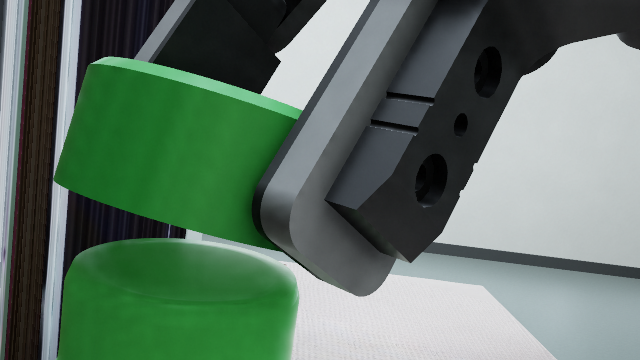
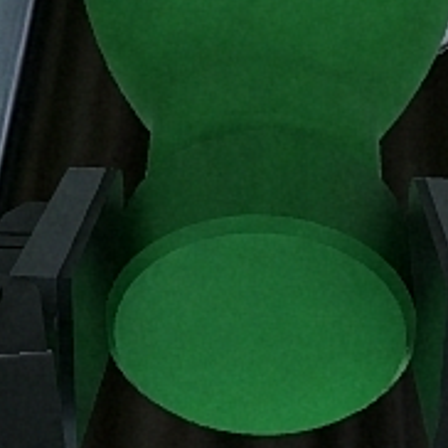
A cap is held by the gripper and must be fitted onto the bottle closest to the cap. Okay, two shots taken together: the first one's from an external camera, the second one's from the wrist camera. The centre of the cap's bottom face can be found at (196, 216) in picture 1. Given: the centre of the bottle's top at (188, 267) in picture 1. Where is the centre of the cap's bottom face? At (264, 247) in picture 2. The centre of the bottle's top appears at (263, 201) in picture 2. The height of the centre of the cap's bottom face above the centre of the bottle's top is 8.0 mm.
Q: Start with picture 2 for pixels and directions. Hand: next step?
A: Tilt the cap's tail end 12.7 degrees farther from the camera, pivoting on its leading end. Then push it straight on.

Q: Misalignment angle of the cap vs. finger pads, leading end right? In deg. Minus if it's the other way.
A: 0.1
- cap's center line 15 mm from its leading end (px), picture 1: (225, 118)
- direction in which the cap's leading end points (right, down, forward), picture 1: [-0.28, 0.96, -0.03]
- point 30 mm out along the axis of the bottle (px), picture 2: (257, 391)
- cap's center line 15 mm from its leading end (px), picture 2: (260, 327)
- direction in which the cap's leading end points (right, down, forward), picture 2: [0.01, -0.61, 0.80]
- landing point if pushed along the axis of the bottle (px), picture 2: (265, 201)
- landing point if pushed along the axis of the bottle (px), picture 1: (190, 268)

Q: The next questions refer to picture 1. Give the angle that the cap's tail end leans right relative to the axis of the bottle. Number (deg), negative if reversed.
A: 10.0
